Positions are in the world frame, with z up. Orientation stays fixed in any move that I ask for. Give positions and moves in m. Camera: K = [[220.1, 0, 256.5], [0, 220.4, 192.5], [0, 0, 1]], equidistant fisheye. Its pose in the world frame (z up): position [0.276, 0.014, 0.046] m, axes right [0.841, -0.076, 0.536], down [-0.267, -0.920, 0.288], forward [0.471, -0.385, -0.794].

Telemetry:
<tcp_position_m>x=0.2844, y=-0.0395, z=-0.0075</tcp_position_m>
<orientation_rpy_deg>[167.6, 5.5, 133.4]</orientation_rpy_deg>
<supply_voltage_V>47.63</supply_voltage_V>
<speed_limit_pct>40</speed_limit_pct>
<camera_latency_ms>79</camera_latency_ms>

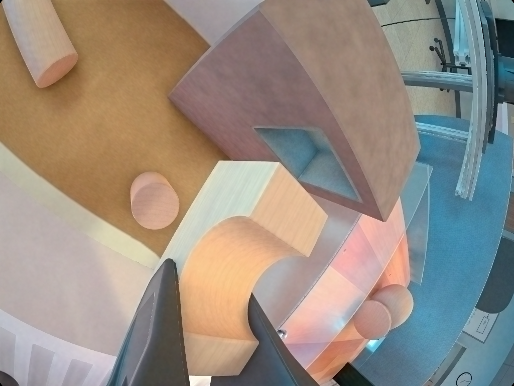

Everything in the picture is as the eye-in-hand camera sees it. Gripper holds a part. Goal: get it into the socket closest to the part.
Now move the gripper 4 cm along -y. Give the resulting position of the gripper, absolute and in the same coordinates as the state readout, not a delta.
x=0.2844, y=-0.0795, z=-0.0075

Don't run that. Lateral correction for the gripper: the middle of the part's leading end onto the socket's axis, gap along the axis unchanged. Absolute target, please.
x=0.2870, y=-0.0428, z=-0.0065

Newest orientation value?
[167.6, 5.5, 133.4]
